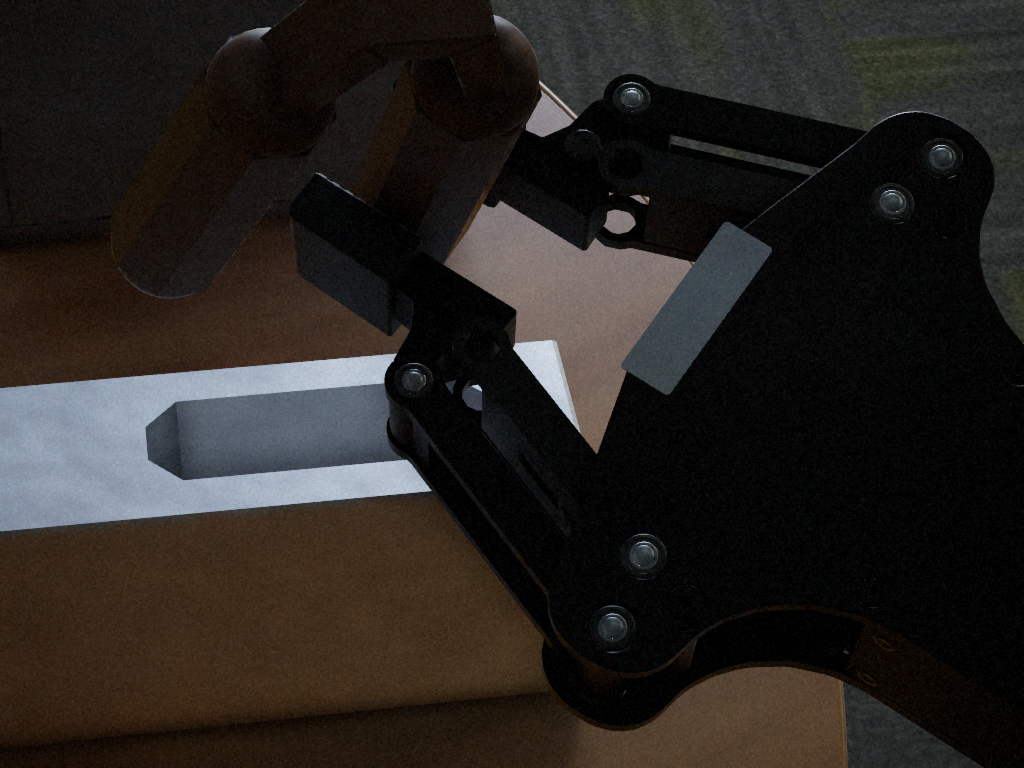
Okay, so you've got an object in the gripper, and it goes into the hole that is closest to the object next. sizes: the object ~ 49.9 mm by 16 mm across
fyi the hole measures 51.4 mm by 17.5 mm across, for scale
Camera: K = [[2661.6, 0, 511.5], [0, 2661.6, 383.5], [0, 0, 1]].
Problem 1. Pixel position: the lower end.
(279, 247)
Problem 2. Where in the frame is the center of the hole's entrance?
(321, 427)
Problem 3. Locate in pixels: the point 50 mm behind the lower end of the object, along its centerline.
(359, 108)
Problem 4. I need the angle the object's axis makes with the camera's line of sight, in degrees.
23°
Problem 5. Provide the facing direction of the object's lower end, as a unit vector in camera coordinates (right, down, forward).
[-0.28, 0.29, 0.91]
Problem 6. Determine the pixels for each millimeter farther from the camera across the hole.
4.5
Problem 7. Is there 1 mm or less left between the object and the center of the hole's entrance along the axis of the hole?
No
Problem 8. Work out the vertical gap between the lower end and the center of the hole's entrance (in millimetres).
31.1 mm
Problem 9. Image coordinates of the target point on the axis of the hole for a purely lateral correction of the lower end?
(315, 260)
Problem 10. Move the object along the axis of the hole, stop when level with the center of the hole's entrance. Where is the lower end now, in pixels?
(288, 413)
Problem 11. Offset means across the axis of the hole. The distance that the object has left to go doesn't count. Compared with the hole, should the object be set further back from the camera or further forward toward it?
Further forward
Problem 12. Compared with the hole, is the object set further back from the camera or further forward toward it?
Further back
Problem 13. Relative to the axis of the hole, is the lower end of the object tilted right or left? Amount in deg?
Left, 13°
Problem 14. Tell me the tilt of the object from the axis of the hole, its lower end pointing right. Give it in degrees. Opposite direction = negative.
-13
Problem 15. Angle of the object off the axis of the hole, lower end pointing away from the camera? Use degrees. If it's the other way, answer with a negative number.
33
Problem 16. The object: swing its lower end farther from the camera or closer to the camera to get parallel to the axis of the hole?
Closer
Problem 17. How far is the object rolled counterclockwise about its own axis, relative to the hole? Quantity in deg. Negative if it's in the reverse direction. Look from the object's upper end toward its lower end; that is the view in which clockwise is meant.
8
